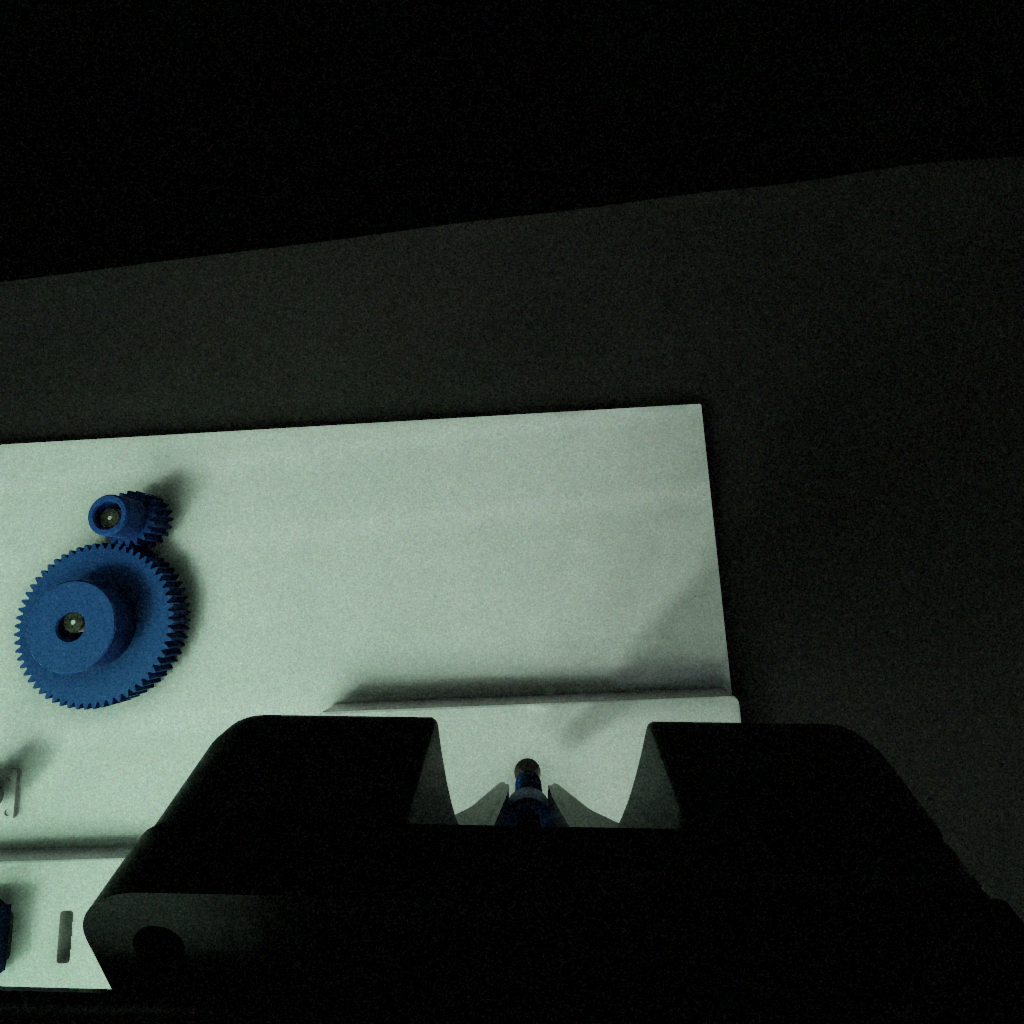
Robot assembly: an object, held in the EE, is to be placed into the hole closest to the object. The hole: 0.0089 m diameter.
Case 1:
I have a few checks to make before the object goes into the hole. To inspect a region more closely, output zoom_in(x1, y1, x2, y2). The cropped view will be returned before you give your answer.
zoom_in(470, 710, 580, 820)
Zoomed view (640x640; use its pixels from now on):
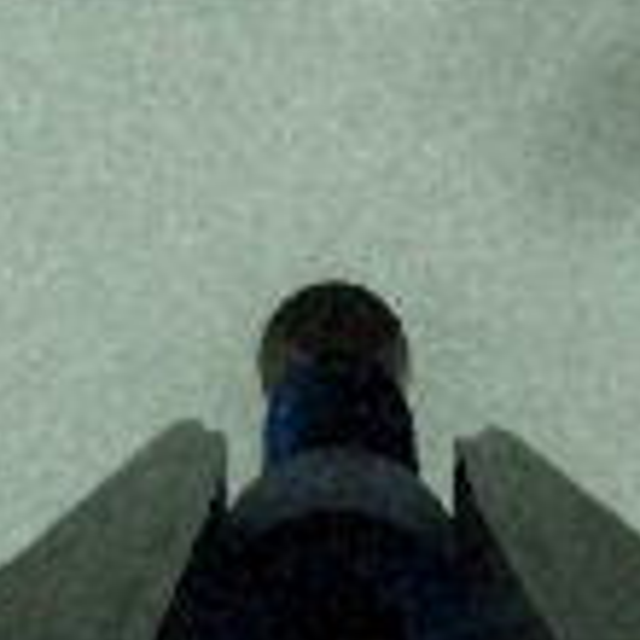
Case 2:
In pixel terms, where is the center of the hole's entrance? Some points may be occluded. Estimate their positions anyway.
(335, 362)
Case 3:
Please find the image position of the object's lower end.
(338, 430)
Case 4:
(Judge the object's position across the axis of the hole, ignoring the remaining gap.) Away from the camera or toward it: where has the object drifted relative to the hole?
Toward it
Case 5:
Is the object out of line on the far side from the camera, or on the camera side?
On the camera side, 2.1 mm.
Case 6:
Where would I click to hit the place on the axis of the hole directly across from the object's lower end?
(331, 471)
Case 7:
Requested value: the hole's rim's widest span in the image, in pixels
161 px
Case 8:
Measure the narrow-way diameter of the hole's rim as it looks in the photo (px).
150 px
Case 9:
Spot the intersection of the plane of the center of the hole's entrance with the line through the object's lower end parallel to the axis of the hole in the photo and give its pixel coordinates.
(342, 325)
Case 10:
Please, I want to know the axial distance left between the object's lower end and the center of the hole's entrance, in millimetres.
17.6 mm
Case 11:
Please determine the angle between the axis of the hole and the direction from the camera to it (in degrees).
18°
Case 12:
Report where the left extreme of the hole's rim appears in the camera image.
(259, 357)
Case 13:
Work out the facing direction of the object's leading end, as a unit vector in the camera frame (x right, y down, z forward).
[0.04, 0.15, 0.99]
